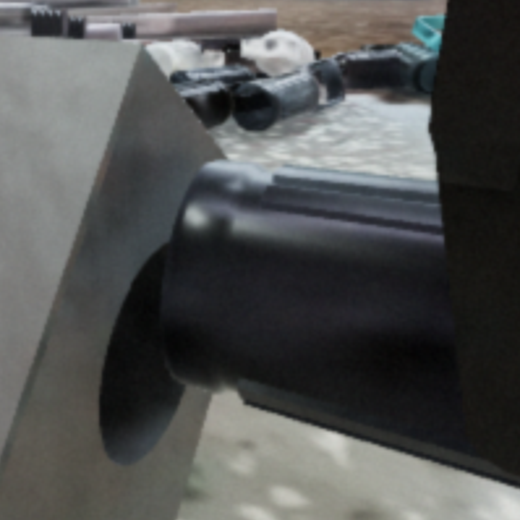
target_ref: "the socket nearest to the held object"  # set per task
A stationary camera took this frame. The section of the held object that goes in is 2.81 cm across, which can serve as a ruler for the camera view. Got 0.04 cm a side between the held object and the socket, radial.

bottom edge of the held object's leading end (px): (178, 382)
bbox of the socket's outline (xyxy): [98, 239, 203, 466]
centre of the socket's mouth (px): (157, 351)

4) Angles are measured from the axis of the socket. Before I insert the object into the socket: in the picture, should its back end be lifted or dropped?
Dropped

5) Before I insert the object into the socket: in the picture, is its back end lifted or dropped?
Lifted
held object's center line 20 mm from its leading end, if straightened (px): (388, 320)
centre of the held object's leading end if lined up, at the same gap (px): (182, 360)
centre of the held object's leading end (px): (200, 269)
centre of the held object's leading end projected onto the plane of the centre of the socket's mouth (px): (174, 262)

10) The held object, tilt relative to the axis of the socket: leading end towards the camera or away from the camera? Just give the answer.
towards
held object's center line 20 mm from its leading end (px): (392, 309)
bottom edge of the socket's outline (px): (126, 466)
